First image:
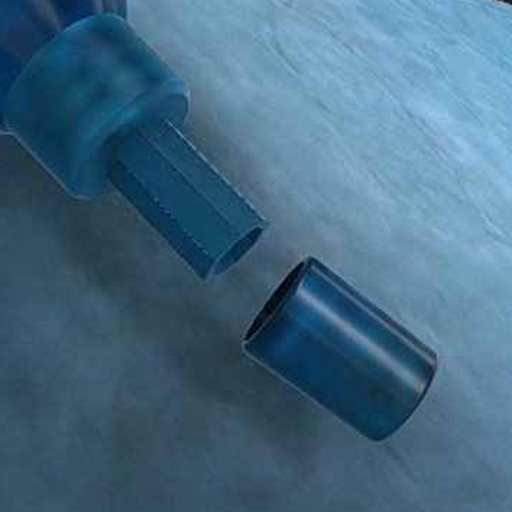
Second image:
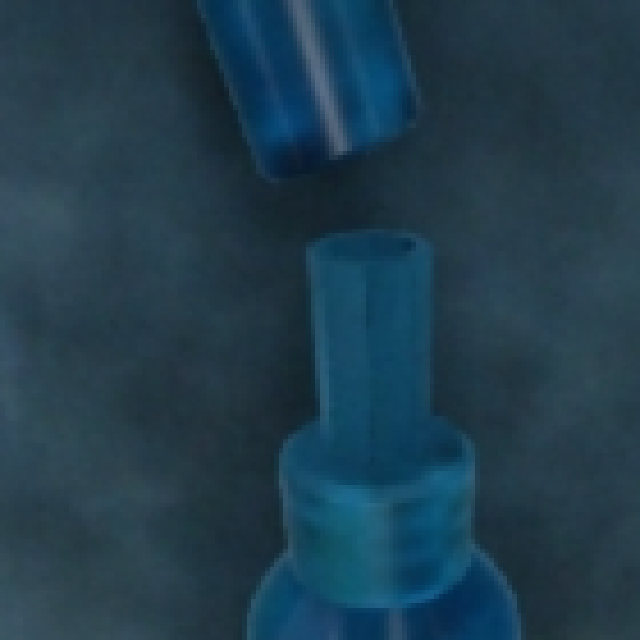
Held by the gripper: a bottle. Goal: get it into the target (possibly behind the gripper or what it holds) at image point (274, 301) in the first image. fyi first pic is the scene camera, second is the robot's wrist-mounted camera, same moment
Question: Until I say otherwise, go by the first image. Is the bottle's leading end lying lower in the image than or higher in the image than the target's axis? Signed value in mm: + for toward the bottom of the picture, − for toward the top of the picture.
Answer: -2.7

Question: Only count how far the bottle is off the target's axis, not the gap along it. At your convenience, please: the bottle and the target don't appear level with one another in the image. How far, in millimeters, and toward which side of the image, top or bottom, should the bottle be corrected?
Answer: Toward the bottom, 2.7 mm

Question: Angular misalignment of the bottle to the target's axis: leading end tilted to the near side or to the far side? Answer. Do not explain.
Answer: Near side

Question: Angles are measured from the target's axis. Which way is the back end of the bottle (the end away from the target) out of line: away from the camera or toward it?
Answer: Away from the camera

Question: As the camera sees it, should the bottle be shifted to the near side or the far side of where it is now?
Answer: the far side
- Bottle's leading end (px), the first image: (237, 251)
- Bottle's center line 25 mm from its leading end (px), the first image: (128, 139)
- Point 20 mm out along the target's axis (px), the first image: (168, 222)
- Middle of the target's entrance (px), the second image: (342, 148)
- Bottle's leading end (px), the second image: (369, 246)
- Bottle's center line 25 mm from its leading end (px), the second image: (377, 455)
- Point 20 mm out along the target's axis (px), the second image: (401, 331)
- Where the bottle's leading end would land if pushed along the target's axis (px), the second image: (339, 154)
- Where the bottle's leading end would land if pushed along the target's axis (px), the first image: (285, 287)
